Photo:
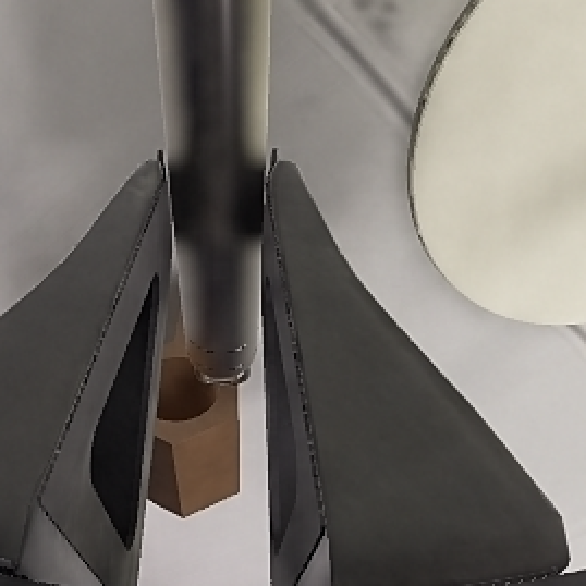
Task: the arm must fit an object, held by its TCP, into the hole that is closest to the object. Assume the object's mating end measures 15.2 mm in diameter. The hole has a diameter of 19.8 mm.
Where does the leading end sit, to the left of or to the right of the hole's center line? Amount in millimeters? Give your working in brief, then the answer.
Leading end at (222, 384), hole at (176, 388)
Gap along the axis ≈ 0.3 mm
Pushed straight in, it lands at (222, 385)
Its miss has a component of 46.4 px to the right
Scale that way ≈ 4.28 px/mm
Offset = 46.4 / 4.28 = 10.8 mm
=> right, 10.8 mm
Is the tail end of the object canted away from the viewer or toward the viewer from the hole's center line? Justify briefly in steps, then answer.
If it were straight, the object would be seen about 38° from end-on
It's seen about 27° from end-on
Its tail end leans 38 - 27 = 11° toward the viewer, so its leading end points away from the viewer
=> toward
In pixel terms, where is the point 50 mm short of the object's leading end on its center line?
(219, 257)
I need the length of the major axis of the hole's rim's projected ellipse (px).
84 px
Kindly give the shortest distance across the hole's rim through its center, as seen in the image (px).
64 px
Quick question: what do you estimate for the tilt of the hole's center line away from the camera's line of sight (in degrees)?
38 degrees
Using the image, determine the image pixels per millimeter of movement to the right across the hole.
4.3
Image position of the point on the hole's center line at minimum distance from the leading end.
(176, 387)
